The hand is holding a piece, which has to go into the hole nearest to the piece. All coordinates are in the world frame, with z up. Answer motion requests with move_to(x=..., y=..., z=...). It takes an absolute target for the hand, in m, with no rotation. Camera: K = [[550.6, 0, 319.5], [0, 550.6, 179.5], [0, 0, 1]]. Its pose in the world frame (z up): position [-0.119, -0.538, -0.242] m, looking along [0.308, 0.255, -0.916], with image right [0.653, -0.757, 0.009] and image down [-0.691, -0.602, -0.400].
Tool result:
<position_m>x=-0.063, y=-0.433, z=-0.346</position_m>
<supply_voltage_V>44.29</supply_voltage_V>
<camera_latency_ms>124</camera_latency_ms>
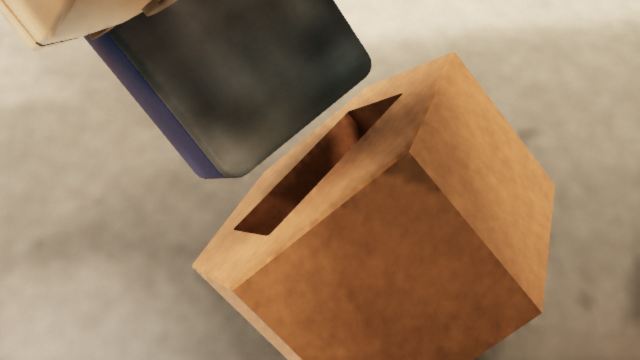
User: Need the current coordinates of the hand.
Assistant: x=-0.063, y=-0.433, z=-0.346
